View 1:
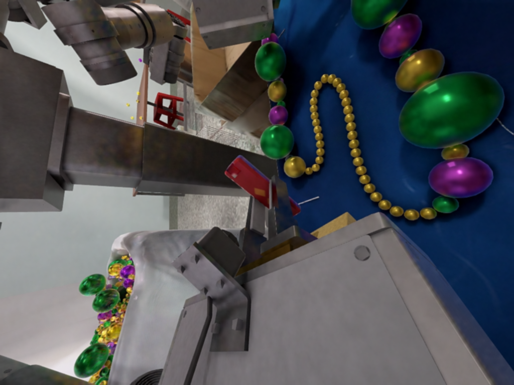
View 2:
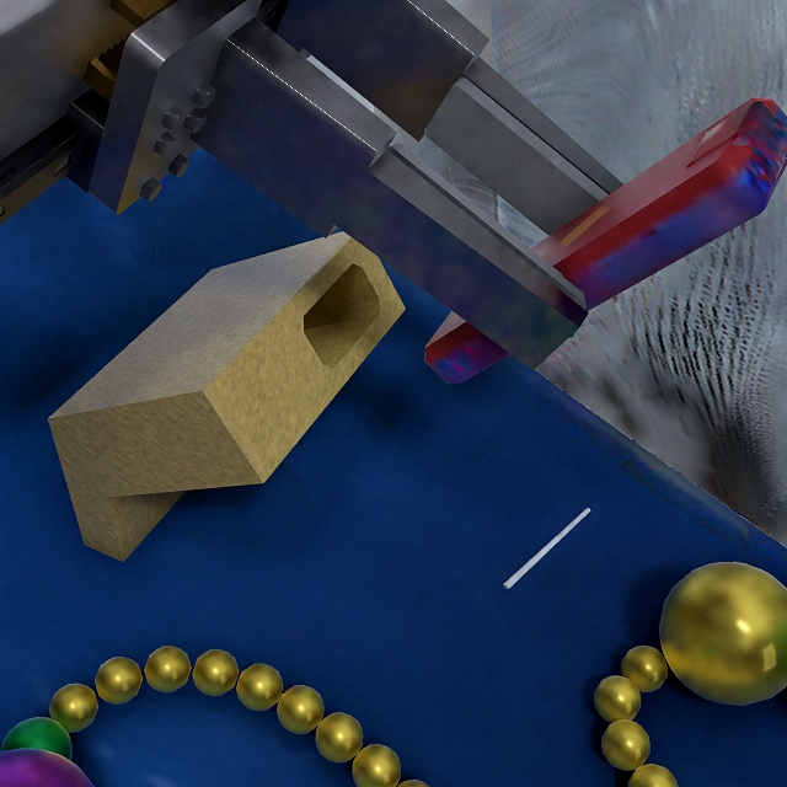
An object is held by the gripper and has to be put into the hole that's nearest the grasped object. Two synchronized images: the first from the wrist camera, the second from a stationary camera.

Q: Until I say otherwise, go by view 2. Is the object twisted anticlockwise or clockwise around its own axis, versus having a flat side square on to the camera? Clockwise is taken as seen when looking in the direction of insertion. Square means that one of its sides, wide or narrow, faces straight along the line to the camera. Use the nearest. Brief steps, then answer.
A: Across its leading end, its midline runs from (441, 325) to (471, 356)
Square to the camera, that would run from (444, 322) to (468, 359)
So it's rolled about 17° anticlockwise
=> anticlockwise

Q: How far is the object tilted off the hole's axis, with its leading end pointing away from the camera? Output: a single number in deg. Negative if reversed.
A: 14

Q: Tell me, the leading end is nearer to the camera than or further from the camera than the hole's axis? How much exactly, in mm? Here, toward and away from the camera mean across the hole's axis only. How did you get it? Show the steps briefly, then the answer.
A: View 2: leading end at (456, 340), hole at (343, 314)
View 1: leading end at (293, 214), hole at (307, 240)
Let g be the gap along the axis, d the offset away from view 2's camera, and s the offset downward in view 2
s ≈ 10.3 mm
In view 2 it looks 21.8 mm out along the axis: 0.76 g + 0.65 d - 0.02 s = 21.8
In view 1 it looks 27.1 mm out along the axis: 0.94 g + 0.29 d + 0.16 s = 27.1
Solving: g = 26.0 mm, d = 3.4 mm
=> further, 3.4 mm

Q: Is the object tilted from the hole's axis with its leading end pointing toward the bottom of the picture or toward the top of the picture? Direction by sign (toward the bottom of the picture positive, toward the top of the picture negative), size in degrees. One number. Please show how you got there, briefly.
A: Leading end at (456, 340)
50 mm back along its center line: (626, 235)
If it were straight, that would be at (684, 299)
The difference has a component of 73.7 px toward the top of the picture
At about 5.75 px/mm, that's 73.7 / 5.75 = 12.8 mm
Its tail end leans asin(12.8 / 50) = 15° that way, so its leading end points toward the bottom of the picture
=> 15

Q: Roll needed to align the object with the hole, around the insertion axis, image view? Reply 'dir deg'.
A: cw 3

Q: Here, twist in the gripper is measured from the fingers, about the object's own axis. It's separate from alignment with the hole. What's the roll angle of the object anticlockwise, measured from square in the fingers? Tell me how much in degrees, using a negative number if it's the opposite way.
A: 1

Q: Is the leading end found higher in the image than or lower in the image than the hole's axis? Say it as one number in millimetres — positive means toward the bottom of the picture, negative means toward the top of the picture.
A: 10.3

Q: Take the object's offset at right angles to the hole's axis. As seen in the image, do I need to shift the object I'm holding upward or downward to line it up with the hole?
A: upward
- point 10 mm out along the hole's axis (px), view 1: (300, 232)
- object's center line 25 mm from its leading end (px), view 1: (275, 200)
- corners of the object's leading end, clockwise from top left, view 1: (285, 216), (301, 206), (301, 212), (284, 222)
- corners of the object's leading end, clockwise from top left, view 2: (464, 293), (494, 324), (447, 390), (416, 358)
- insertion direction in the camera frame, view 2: [-0.77, 0.12, 0.62]
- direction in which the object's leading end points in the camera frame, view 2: [-0.53, 0.32, 0.79]
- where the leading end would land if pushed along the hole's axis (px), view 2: (362, 358)
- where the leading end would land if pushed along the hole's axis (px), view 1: (310, 233)
